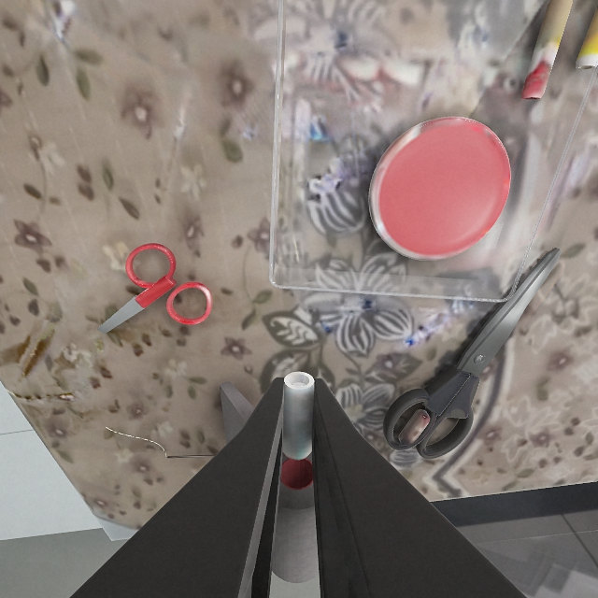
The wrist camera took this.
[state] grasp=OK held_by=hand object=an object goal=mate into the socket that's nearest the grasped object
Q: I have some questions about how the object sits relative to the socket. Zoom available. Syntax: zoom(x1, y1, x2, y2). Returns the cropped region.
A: zoom(230, 360, 400, 530)
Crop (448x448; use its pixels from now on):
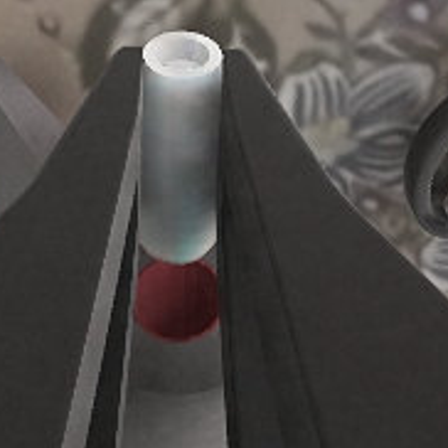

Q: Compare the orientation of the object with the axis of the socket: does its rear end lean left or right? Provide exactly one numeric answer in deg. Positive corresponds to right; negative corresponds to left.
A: 1

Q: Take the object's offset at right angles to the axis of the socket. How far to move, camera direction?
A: 3.9 mm toward the camera.

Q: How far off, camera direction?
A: 3.9 mm too far from the camera.

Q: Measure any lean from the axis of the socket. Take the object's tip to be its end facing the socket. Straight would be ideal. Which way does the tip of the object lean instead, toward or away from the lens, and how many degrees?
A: Toward the lens, 3°

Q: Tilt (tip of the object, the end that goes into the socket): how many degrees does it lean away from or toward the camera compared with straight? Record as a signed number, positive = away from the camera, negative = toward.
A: -3°

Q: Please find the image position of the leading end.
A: [176, 235]

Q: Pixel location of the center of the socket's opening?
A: [177, 296]

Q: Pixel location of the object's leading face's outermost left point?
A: [134, 234]

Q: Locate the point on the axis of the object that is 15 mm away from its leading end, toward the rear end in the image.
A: [179, 143]

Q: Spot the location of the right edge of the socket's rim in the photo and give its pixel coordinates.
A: [223, 296]

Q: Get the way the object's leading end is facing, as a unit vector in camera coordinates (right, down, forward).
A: [-0.03, 0.93, 0.37]

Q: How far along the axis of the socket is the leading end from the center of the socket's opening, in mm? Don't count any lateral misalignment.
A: 6.4 mm

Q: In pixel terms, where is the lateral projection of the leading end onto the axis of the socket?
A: [178, 261]

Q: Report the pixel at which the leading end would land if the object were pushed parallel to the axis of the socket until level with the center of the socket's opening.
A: [176, 270]
